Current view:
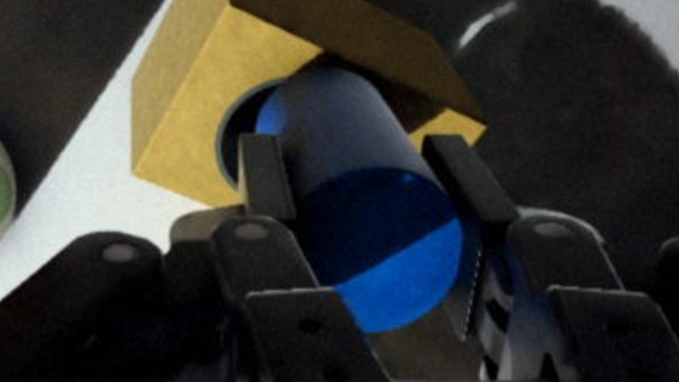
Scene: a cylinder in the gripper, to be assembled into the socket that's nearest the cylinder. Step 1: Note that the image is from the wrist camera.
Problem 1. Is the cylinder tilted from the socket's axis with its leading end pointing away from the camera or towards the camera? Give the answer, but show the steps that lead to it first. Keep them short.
Leading end at [322, 133]
50 mm back along its center line: [364, 229]
If it were straight, that would be at [370, 276]
The difference has a component of 43.6 px towards the camera
At about 4.44 px/mm, that's 43.6 / 4.44 = 9.8 mm
Its rear end leans asin(9.8 / 50) = 11° that way, so its leading end points away from the camera
Answer: away
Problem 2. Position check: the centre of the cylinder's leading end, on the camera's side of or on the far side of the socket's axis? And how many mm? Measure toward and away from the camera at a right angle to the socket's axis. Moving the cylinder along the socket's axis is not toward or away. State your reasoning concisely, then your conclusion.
Leading end at [322, 133], socket at [290, 144]
Gap along the axis ≈ 3.9 mm
Pushed straight in, it lands at [319, 124]
Its miss has a component of 10.7 px towards the camera
Scale that way ≈ 3.77 px/mm
Offset = 10.7 / 3.77 = 2.8 mm
Answer: camera's side, 2.8 mm
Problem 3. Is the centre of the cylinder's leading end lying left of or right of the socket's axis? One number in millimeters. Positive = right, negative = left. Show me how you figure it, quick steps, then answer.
Leading end at [322, 133], socket at [290, 144]
Gap along the axis ≈ 3.9 mm
Pushed straight in, it lands at [319, 124]
Its miss has a component of 33.7 px right
Scale that way ≈ 4.52 px/mm
Offset = 33.7 / 4.52 = 7.5 mm
Answer: 7.5
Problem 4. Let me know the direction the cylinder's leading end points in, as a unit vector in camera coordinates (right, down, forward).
[0.02, -0.43, 0.90]
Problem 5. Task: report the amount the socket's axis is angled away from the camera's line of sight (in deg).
32°
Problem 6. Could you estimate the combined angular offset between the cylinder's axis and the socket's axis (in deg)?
11°
